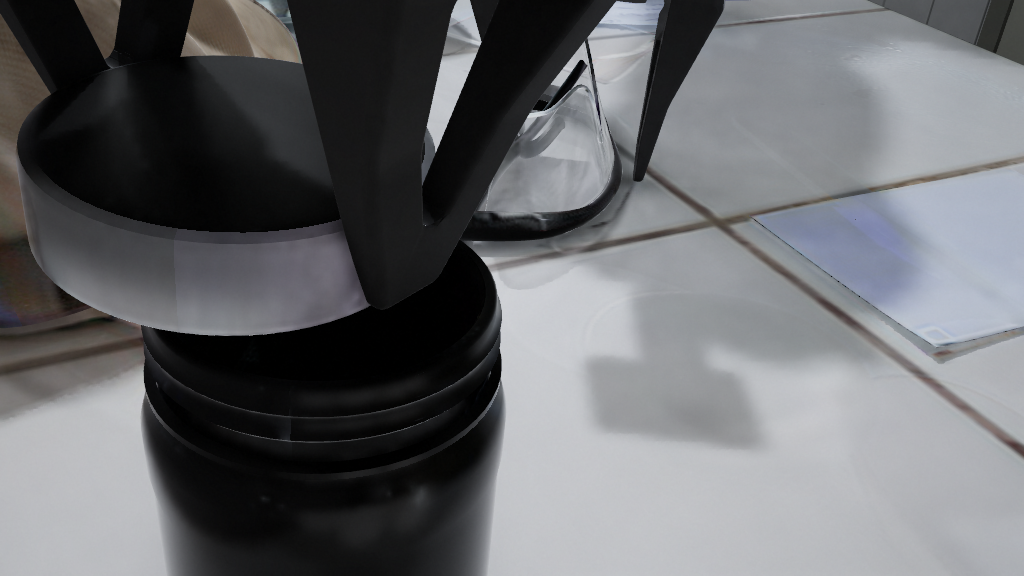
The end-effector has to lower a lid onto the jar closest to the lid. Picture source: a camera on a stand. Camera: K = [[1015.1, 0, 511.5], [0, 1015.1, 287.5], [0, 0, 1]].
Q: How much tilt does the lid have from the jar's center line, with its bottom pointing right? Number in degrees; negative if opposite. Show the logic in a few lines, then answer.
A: Bottom at [238, 220]
10 mm back along its center line: [237, 168]
If it were straight, that would be at [234, 166]
The difference has a component of 3.0 px right
At about 6.28 px/mm, that's 3.0 / 6.28 = 0.5 mm
Its back end leans asin(0.5 / 10) = 3° that way, so its bottom points left
=> -3
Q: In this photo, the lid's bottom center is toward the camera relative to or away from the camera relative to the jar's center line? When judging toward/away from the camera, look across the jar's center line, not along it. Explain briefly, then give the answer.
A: Bottom at [238, 220], jar at [326, 283]
Gap along the axis ≈ 6.6 mm
Pushed straight on, it lands at [240, 253]
Its miss has a component of 34.1 px away from the camera
Scale that way ≈ 3.06 px/mm
Offset = 34.1 / 3.06 = 11.1 mm
=> Away
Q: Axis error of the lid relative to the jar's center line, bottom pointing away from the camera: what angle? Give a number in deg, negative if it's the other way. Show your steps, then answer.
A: If it were straight, the lid would be seen about 61° from end-on
It's seen about 58° from end-on
Its back end leans 61 - 58 = 3° toward the camera, so its bottom points away from the camera
=> +3
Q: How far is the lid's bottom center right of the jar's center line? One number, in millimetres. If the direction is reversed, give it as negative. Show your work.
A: Bottom at [238, 220], jar at [326, 283]
Gap along the axis ≈ 6.6 mm
Pushed straight on, it lands at [240, 253]
Its miss has a component of 84.0 px left
Scale that way ≈ 6.0 px/mm
Offset = 84.0 / 6.0 = 14.0 mm
=> -14.0
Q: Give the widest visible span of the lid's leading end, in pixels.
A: 401 px
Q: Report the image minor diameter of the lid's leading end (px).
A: 205 px
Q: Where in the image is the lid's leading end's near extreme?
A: [236, 339]
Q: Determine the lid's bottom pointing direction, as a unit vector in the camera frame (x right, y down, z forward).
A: [-0.14, 0.81, 0.57]
